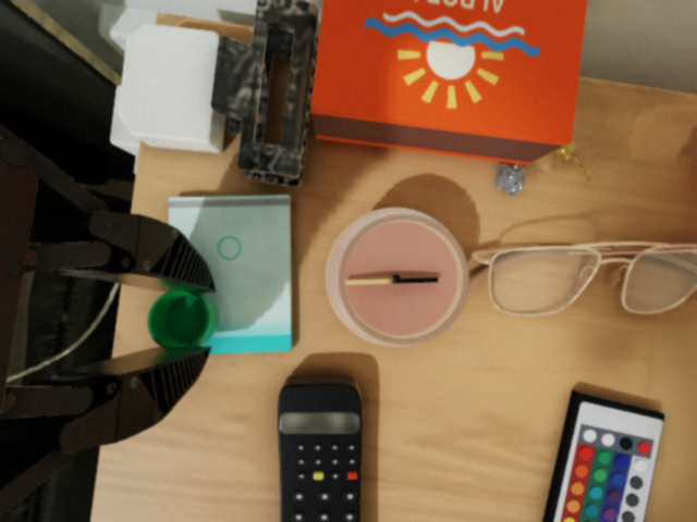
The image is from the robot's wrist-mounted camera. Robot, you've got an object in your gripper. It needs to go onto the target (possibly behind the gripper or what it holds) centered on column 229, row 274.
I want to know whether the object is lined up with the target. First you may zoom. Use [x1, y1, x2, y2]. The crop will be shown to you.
[50, 130, 430, 510]
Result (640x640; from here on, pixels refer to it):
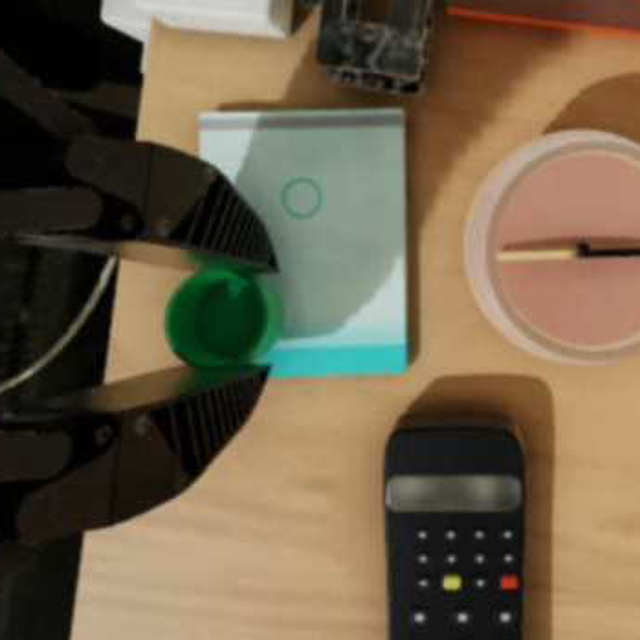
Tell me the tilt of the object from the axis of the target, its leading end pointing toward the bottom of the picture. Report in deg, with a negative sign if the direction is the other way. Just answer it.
9
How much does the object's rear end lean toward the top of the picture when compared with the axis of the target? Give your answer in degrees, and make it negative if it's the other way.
9
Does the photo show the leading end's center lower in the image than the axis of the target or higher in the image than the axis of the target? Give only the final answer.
lower
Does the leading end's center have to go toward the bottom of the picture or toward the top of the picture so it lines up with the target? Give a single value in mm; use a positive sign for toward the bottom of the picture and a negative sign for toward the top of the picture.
-17.9
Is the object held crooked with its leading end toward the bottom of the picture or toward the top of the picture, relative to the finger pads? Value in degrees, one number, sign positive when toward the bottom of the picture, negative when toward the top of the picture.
0
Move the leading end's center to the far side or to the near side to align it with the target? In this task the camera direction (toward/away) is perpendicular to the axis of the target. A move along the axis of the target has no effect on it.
near side
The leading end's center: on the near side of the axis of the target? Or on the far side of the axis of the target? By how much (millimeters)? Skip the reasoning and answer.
24.0 mm to the far side
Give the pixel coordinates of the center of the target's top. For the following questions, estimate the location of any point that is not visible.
(302, 243)
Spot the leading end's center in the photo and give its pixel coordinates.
(239, 317)
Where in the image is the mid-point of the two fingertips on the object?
(236, 317)
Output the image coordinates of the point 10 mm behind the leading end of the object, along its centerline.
(224, 318)
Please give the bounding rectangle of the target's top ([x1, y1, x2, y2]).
[197, 108, 405, 380]
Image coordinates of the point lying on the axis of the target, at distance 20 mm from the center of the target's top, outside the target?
(279, 246)
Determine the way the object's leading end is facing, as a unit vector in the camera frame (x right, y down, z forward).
[-0.02, 0.16, 0.99]
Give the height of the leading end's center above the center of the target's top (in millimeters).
5.8
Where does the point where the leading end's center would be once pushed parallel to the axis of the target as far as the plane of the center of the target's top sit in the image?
(247, 314)
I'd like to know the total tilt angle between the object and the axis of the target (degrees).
9
